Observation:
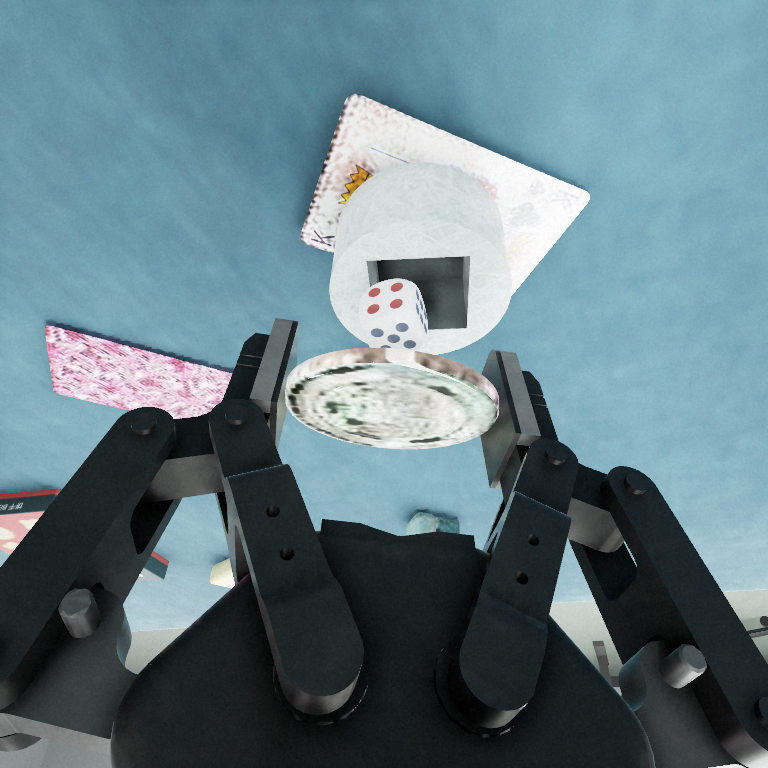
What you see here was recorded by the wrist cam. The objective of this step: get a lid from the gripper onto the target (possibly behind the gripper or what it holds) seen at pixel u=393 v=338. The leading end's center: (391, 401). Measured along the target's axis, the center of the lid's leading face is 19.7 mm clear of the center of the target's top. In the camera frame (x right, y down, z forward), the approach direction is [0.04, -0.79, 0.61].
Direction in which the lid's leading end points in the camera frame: [0.08, -0.89, 0.44]
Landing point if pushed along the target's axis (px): (393, 349)
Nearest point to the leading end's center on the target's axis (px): (391, 391)
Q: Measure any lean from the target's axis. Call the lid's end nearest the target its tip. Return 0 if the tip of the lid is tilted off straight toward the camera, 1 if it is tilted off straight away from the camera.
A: 0
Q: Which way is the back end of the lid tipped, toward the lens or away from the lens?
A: Away from the lens
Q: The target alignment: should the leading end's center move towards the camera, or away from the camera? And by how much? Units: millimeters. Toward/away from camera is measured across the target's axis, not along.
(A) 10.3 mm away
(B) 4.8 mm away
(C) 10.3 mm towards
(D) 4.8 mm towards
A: D
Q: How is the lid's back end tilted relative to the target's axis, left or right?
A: Left
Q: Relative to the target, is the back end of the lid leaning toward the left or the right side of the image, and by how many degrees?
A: Toward the left side, 2 degrees
